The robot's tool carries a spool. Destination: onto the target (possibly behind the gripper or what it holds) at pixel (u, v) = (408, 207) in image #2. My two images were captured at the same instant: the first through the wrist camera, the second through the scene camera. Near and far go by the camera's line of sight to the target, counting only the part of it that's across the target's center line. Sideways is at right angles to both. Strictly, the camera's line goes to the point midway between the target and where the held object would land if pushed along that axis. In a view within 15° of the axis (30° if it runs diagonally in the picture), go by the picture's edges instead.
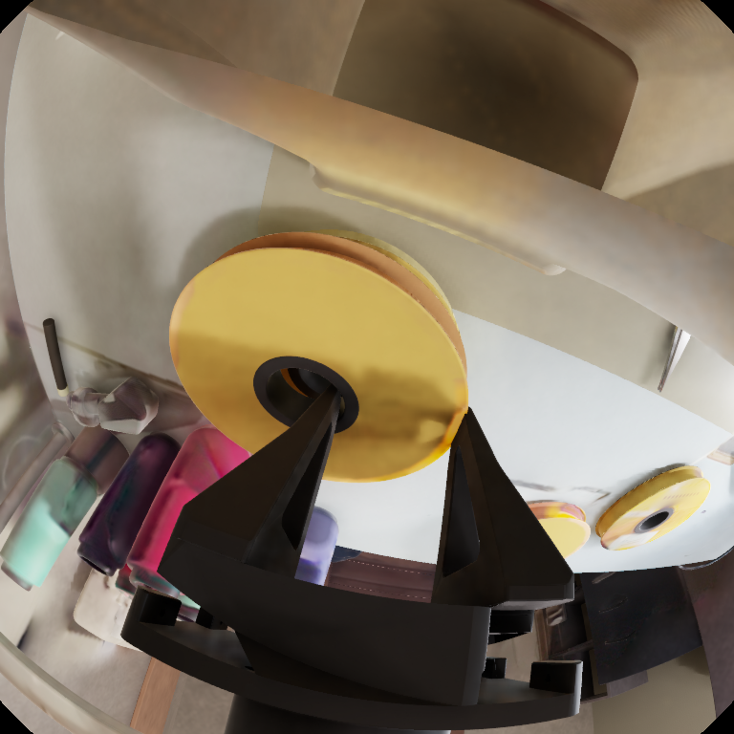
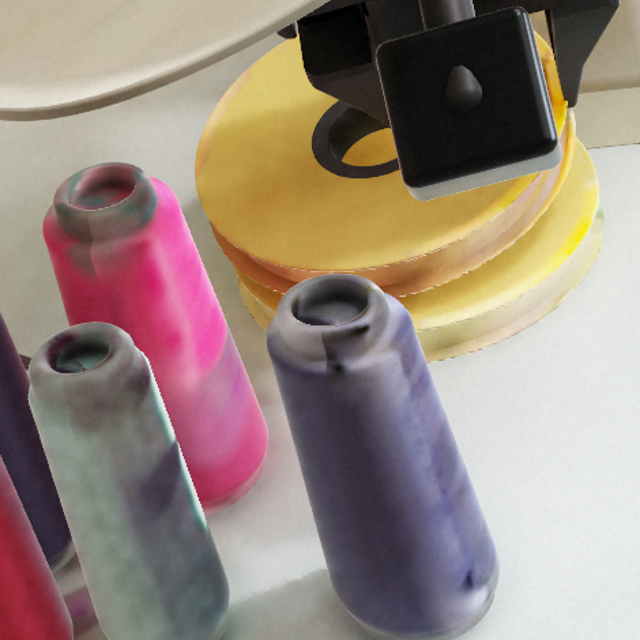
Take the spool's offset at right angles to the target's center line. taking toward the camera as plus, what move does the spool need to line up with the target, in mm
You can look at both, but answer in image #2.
+7.1 mm

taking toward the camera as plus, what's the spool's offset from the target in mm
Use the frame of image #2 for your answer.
-7.1 mm

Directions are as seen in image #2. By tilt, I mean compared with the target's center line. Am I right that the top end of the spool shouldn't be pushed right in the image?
No

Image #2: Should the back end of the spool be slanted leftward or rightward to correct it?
It should be slanted rightward.

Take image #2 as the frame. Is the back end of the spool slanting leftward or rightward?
It slants leftward.

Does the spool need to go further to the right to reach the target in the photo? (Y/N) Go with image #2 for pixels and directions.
Y

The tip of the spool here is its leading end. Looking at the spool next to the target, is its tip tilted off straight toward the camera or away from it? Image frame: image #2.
Its tip is tilted off away from the camera.

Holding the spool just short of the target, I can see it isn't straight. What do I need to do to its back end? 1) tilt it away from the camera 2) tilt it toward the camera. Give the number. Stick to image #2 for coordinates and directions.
1
